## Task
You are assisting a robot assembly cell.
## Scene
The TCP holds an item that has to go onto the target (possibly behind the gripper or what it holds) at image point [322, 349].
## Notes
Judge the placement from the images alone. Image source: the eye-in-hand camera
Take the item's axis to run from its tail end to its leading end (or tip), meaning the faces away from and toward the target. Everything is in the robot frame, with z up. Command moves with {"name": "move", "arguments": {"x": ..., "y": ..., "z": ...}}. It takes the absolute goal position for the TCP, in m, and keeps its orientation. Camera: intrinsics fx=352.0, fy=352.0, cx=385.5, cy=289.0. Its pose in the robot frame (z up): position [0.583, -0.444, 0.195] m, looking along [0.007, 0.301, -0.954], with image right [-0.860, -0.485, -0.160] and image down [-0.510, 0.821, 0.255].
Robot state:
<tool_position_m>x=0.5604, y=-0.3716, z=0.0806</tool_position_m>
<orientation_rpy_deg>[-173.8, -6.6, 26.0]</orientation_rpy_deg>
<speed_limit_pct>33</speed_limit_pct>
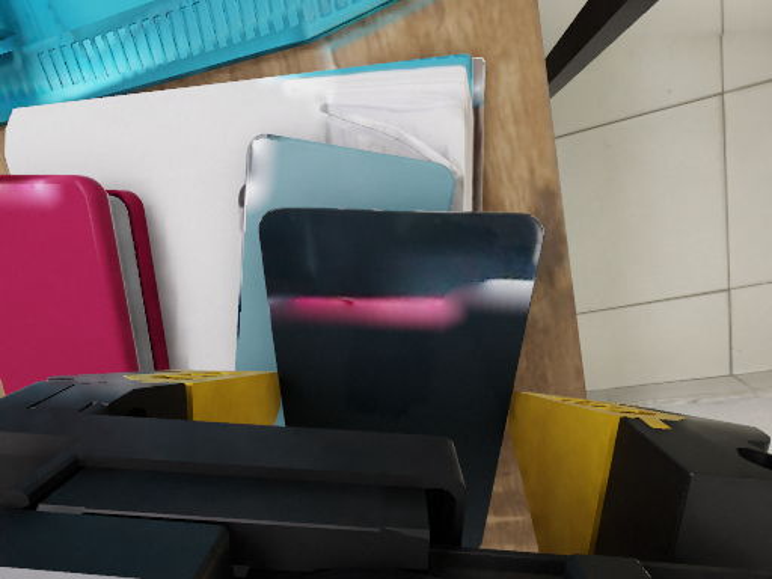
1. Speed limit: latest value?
33%
